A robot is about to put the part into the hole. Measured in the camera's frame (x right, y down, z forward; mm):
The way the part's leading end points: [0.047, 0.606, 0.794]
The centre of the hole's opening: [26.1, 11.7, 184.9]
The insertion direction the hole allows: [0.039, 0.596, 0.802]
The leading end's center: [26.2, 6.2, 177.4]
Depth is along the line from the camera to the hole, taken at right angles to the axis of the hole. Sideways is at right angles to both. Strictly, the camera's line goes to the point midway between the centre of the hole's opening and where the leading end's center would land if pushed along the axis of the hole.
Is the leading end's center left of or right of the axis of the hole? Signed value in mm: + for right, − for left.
0.4

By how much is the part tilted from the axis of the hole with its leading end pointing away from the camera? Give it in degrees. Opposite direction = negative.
-1

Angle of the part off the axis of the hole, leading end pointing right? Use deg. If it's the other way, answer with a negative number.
1
